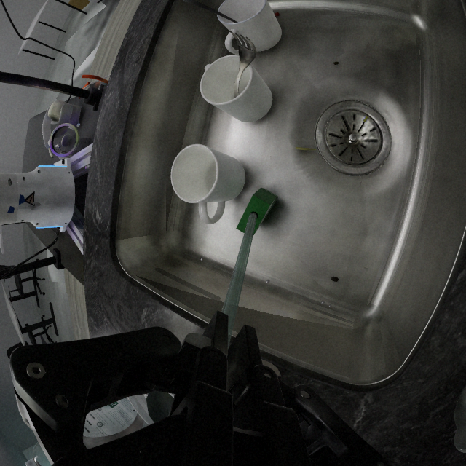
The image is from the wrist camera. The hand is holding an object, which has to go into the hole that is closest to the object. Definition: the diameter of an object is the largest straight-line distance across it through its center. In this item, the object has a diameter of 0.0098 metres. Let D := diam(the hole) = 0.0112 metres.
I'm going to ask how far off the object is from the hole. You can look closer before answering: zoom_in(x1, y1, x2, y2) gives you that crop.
zoom_in(200, 160, 300, 260)
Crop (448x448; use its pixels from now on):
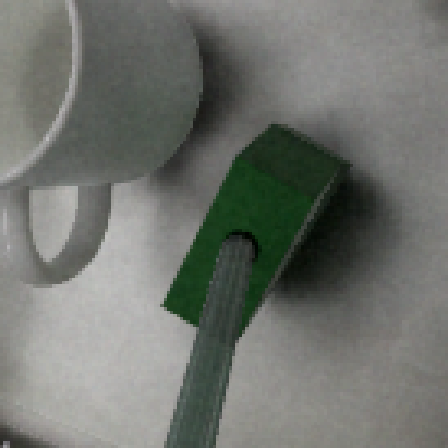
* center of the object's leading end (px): (237, 251)
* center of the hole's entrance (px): (241, 248)
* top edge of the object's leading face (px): (237, 235)
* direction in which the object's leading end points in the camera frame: [0.17, -0.44, 0.88]
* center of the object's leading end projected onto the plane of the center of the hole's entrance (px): (239, 248)
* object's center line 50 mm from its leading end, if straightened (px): (181, 319)

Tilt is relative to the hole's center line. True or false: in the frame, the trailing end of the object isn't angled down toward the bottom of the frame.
False

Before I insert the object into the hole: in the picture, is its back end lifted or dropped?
Dropped
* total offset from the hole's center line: 0 mm
